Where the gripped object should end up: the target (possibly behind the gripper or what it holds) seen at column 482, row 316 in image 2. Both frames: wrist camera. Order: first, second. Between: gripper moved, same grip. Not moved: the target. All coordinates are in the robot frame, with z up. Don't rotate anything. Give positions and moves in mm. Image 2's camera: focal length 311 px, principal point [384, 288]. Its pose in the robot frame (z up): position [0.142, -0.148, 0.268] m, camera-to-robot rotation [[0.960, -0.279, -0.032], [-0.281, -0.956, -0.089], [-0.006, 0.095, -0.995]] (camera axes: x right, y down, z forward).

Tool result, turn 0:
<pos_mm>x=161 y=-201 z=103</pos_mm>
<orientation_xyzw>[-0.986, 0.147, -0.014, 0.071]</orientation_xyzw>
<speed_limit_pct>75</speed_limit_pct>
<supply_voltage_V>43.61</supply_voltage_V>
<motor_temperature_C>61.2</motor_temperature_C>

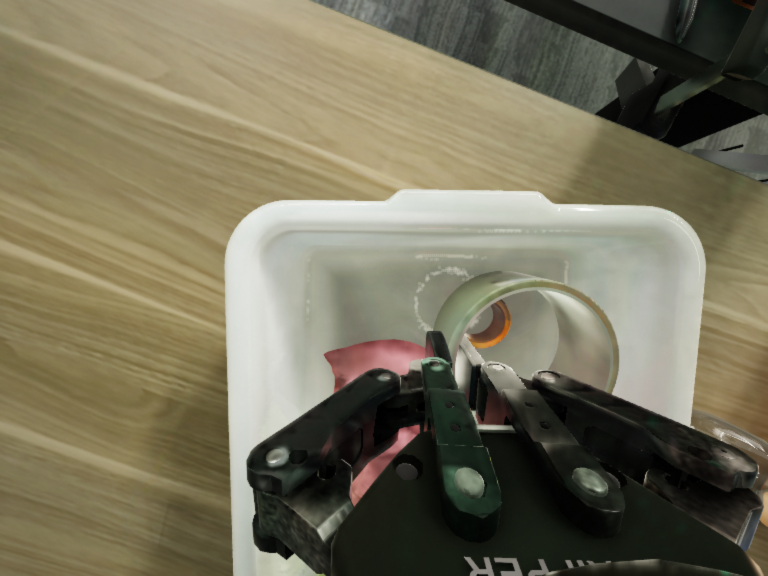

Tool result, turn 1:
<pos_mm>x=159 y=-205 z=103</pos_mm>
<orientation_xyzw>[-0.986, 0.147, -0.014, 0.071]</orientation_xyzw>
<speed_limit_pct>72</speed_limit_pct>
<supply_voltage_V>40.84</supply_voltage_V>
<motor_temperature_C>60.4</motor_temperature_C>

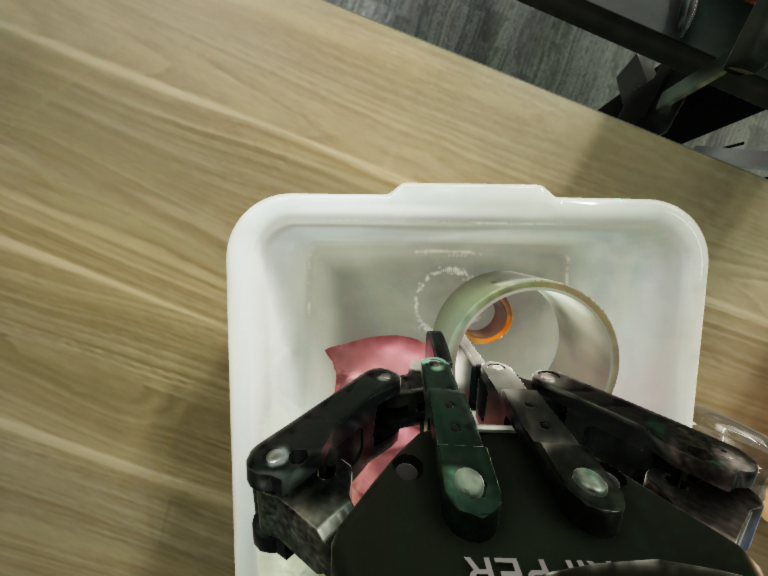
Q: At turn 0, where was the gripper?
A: x=161 y=-201 z=103
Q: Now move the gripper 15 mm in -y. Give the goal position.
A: x=159 y=-220 z=103
